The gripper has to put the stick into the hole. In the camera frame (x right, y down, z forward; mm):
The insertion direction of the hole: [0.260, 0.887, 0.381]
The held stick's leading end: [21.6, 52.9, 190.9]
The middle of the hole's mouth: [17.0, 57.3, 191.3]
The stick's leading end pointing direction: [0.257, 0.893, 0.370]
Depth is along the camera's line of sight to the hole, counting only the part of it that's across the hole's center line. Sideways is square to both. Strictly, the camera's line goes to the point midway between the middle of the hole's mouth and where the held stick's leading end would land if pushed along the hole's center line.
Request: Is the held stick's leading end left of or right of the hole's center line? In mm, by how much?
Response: right, 6 mm
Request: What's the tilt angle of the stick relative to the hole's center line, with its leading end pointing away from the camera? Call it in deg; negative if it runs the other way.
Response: -1
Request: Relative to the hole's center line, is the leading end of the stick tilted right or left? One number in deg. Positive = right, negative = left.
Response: 0
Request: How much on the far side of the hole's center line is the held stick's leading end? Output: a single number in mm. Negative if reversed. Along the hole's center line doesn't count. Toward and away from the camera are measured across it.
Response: 1
